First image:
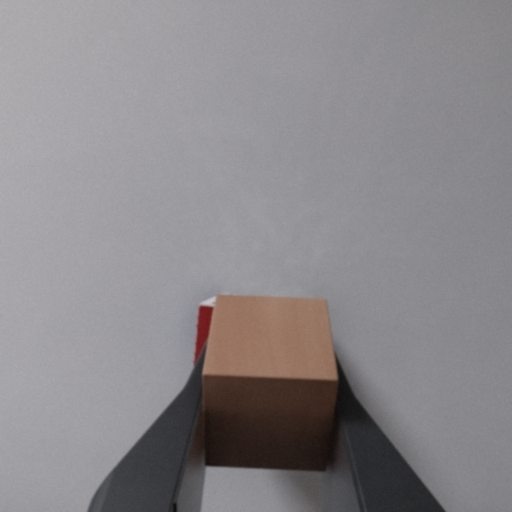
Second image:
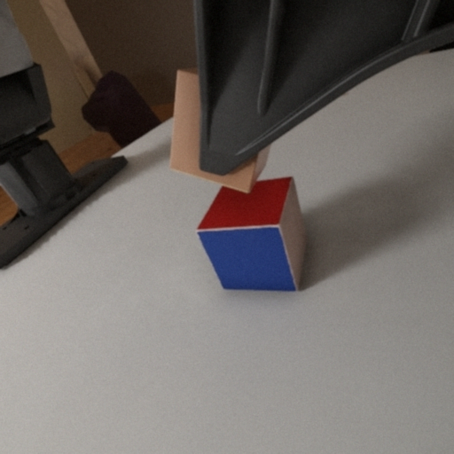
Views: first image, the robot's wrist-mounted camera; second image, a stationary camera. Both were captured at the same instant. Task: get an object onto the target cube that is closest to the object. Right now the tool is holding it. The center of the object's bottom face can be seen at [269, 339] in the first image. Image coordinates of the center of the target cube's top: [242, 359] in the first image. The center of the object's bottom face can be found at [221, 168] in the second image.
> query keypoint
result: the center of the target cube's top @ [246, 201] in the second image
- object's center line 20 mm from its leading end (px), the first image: [268, 376]
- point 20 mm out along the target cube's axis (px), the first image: [230, 372]
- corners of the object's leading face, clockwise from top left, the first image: [215, 292], [326, 296], [317, 382], [216, 377]
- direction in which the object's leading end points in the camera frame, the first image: [0.03, -0.49, 0.87]
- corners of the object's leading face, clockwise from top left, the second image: [168, 170], [200, 148], [266, 167], [249, 195]
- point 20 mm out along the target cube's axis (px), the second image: [233, 164]
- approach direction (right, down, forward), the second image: [0.31, 0.78, 0.55]
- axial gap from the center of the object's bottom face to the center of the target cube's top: 13.3 mm
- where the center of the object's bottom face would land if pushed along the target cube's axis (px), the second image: [229, 191]
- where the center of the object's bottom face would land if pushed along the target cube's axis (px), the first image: [274, 332]
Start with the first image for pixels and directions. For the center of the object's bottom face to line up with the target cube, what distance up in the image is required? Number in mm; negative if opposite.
-11.2
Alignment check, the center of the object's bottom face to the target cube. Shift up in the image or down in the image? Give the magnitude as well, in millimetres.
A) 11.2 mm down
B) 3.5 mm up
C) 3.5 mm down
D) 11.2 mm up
A
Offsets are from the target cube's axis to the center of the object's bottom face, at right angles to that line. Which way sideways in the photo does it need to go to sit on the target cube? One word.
left
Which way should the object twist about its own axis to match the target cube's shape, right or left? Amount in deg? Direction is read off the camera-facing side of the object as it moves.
1° right
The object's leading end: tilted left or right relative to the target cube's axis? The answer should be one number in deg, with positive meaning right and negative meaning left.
-8
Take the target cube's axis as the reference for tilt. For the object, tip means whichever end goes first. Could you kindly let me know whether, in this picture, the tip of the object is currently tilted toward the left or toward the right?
The tip is tilted toward the left.
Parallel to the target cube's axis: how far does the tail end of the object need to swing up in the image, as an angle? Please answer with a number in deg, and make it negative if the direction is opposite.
27
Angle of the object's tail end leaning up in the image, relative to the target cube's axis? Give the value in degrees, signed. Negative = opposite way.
-27
